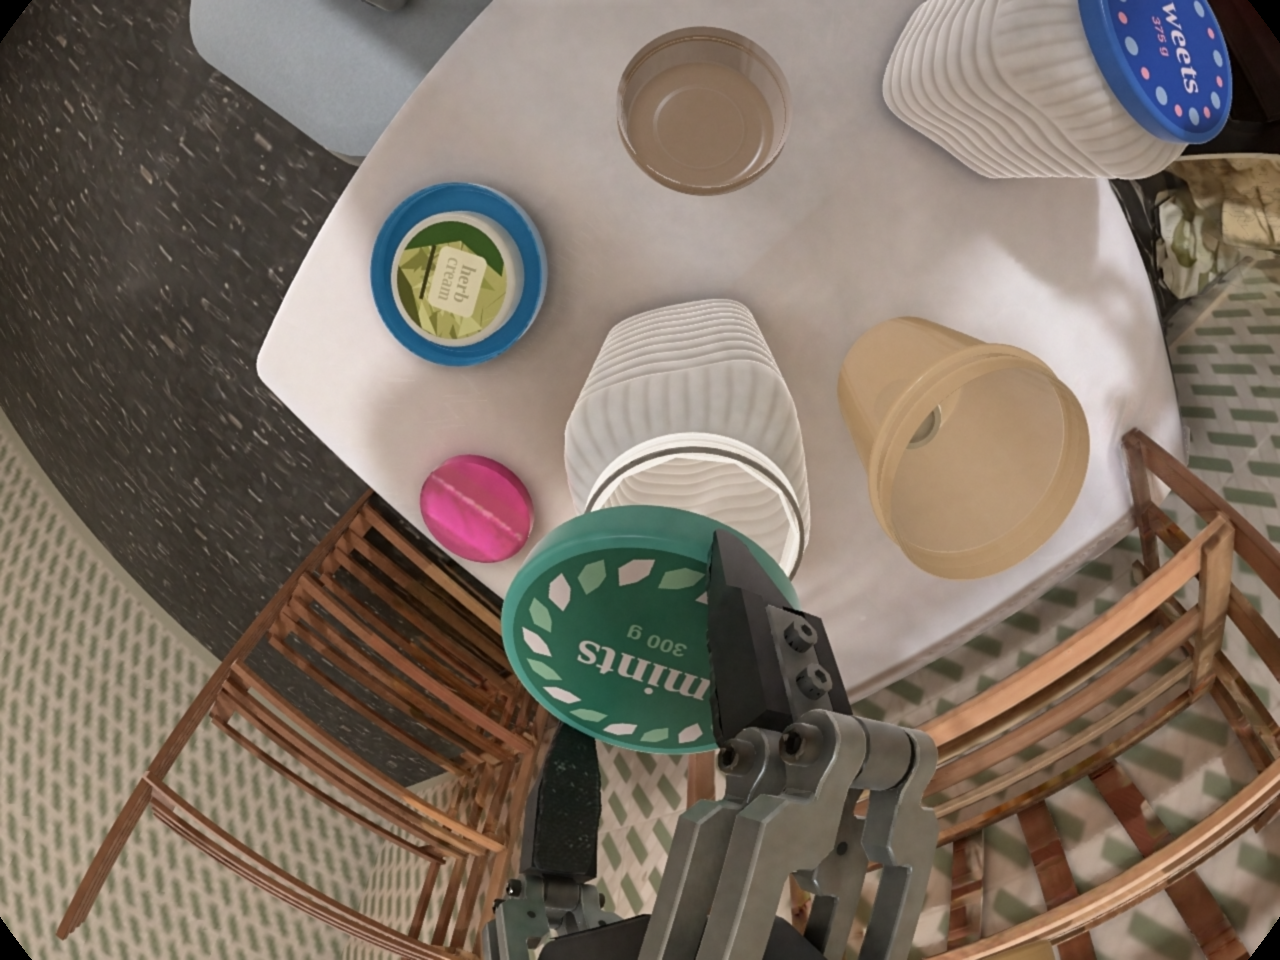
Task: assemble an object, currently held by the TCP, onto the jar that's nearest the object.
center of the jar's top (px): [692, 550]
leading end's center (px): [653, 635]
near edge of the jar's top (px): [697, 446]
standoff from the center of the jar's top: 50.1 mm
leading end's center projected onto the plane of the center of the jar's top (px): [662, 538]
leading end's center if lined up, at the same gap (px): [691, 648]

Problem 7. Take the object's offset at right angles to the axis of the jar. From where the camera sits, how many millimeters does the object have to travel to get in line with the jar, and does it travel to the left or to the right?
11.4 mm, to the right

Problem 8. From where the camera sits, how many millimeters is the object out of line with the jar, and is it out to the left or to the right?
11.4 mm, to the left

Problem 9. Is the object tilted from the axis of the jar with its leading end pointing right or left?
right

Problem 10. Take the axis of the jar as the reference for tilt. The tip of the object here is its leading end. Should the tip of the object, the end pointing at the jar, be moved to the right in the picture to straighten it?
No

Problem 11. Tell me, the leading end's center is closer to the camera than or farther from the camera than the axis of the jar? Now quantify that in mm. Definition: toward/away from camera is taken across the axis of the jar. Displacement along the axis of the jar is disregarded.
closer, 5.2 mm

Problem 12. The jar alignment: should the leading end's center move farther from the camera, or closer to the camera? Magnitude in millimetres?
farther, 5.2 mm

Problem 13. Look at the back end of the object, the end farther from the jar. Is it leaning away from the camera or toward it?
Toward it

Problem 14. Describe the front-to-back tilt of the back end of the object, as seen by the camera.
Leaning toward the camera
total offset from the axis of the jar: 12.5 mm
